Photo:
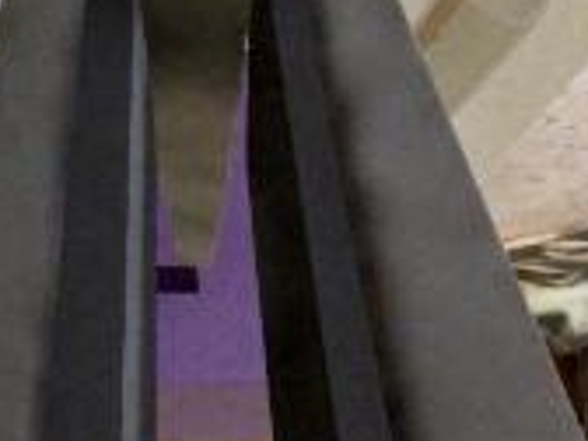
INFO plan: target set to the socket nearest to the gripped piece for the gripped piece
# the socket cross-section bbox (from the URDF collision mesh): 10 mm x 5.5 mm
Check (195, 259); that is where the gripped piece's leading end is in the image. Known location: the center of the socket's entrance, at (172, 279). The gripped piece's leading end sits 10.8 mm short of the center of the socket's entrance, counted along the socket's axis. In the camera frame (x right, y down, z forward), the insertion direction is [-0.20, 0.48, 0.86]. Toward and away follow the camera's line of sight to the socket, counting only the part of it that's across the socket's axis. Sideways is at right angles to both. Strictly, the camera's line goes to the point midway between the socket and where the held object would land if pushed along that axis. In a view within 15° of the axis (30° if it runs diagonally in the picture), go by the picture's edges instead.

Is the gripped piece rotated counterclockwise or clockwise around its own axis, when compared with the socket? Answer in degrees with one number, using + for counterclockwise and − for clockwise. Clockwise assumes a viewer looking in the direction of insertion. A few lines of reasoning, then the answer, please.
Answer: Across its leading end, its midline runs from (178, 257) to (211, 262)
Matched to the socket, that would run from (178, 260) to (212, 259)
So it's rolled about 11° clockwise
So: -11

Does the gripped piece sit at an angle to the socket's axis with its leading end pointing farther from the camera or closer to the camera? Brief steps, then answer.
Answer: If it were straight, the gripped piece would be seen about 25° from end-on
It's seen about 9° from end-on
Its rear end leans 25 - 9 = 16° closer to the camera, so its leading end points farther from the camera
So: Farther

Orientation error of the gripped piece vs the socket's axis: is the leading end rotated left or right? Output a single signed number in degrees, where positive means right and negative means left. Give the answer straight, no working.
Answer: +5

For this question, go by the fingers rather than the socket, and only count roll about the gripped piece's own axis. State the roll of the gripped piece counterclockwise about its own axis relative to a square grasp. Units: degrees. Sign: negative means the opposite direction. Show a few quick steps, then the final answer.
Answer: Across its leading end, its midline runs from (178, 257) to (211, 262)
Square in the fingers, that would run from (178, 260) to (212, 259)
So it's rolled about 11° clockwise
So: -11

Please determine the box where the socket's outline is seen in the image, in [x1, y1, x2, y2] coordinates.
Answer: [145, 265, 199, 293]

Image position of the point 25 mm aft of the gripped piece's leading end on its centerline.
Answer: (195, 232)

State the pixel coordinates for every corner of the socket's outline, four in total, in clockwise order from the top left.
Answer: (145, 265), (197, 266), (199, 293), (147, 293)

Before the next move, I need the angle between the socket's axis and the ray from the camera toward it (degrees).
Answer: 24

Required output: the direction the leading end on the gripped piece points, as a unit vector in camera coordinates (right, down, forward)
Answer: [0.01, 0.28, 0.96]

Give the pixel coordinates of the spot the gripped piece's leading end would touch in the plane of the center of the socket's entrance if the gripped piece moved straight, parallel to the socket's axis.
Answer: (183, 281)

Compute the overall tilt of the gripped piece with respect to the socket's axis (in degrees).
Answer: 18
